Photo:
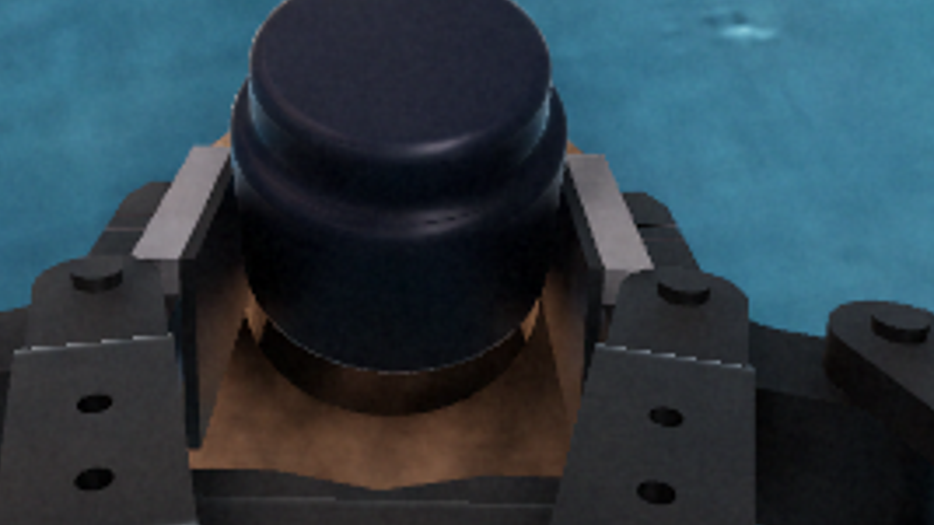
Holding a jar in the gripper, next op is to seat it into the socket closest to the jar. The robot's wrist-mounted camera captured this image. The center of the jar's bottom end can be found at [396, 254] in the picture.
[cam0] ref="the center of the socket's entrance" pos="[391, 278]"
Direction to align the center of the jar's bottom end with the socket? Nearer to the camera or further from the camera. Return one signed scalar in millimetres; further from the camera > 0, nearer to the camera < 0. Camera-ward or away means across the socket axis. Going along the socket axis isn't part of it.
+2.4
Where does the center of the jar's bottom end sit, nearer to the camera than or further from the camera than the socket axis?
Nearer
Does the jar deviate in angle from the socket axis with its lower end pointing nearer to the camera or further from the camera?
Nearer
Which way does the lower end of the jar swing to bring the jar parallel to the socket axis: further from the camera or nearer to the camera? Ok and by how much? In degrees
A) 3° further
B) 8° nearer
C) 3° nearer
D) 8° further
D
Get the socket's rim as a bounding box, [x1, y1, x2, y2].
[244, 162, 539, 416]
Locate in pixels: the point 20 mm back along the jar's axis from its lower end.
[398, 142]
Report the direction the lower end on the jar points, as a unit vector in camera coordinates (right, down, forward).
[-0.02, 0.79, 0.62]
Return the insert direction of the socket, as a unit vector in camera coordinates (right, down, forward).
[0.00, 0.70, 0.72]
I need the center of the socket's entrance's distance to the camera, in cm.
16.9 cm
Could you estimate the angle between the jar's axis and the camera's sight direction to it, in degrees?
42
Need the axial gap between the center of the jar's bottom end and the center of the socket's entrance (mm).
9.4
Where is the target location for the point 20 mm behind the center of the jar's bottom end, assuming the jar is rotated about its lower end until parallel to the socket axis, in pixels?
[395, 158]
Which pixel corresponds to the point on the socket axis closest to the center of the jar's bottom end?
[391, 239]
